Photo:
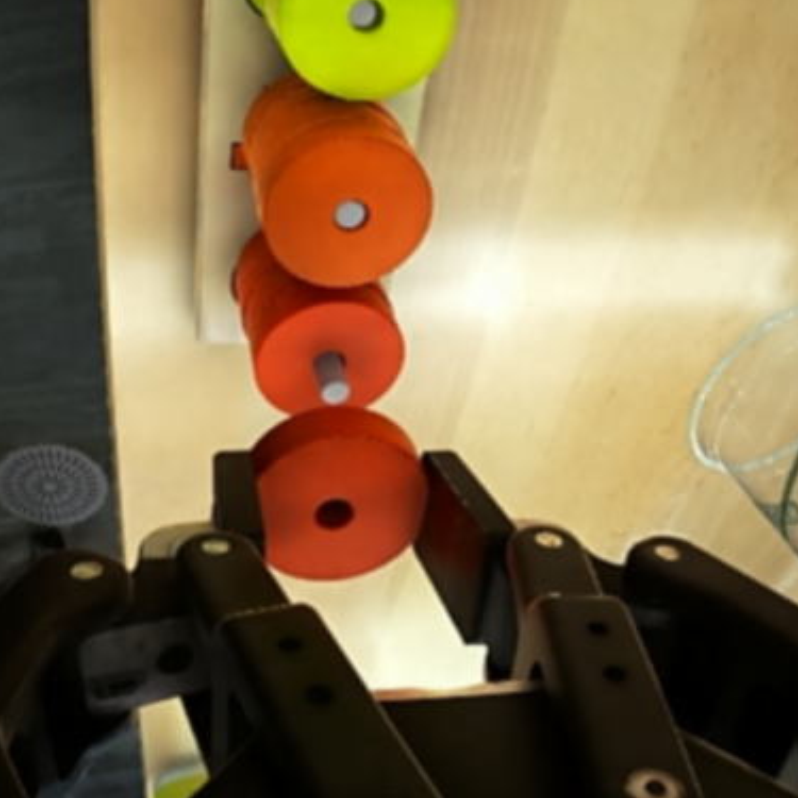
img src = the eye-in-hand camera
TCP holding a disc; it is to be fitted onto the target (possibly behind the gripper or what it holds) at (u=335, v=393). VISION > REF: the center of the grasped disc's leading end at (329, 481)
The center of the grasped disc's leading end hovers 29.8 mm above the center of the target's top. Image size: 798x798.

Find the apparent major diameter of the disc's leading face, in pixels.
183
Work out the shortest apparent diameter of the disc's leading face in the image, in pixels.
142
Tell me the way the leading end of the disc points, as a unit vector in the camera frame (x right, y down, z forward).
[-0.05, -0.56, 0.83]
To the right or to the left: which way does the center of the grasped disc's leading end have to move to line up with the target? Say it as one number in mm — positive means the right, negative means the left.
6.2
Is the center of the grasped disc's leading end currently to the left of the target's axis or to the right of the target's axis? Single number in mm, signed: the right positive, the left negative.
-6.2
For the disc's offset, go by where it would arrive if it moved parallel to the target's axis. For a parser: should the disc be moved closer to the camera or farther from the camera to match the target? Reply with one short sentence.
It should be moved farther from the camera.
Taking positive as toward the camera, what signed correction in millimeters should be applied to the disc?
-5.1 mm
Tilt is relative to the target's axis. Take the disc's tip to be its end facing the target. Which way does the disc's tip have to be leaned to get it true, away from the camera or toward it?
Toward
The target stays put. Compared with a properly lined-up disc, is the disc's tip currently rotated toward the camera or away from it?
The tip is rotated 10° away from the camera.
